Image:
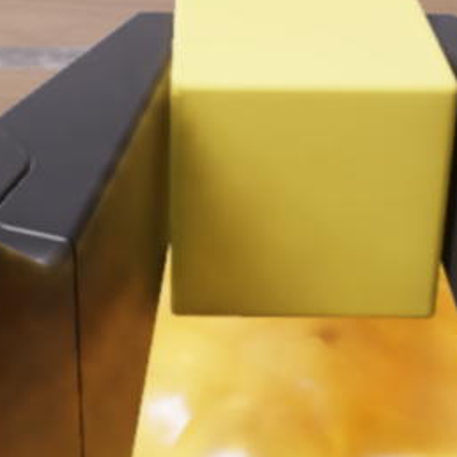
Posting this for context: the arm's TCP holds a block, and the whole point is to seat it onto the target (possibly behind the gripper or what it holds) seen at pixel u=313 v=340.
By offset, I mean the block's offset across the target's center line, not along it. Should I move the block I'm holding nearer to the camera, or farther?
I should move it farther.
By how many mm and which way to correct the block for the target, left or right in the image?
2 mm right
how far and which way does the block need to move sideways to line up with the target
2 mm right
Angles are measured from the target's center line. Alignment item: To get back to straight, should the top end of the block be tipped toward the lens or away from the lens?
The top end should be tipped 2° toward the lens.
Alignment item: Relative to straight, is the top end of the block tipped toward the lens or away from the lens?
The top end is tipped 2° away from the lens.
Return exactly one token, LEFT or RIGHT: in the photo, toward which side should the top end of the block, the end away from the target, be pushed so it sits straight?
LEFT
